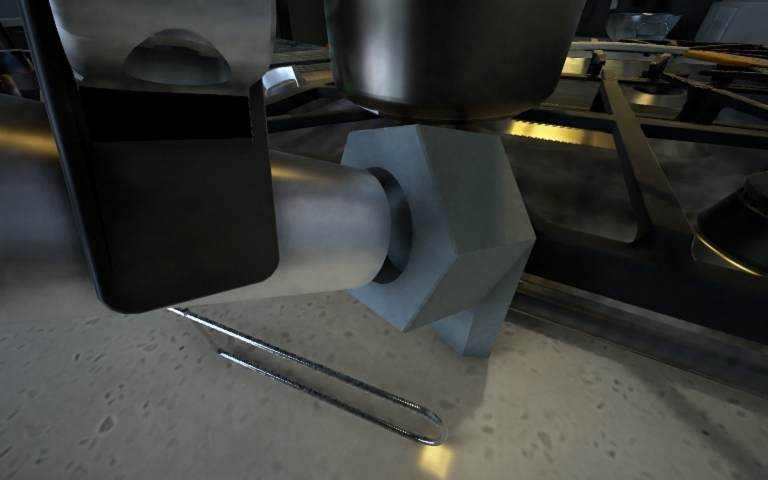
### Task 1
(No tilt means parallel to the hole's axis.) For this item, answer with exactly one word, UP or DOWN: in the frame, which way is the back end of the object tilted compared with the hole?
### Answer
UP
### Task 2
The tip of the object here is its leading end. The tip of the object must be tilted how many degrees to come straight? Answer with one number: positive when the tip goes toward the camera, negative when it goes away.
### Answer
+5°
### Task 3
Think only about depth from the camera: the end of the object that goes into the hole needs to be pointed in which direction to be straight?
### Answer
Toward the camera
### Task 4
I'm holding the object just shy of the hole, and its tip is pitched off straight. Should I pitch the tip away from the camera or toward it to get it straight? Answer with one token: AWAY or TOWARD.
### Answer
TOWARD
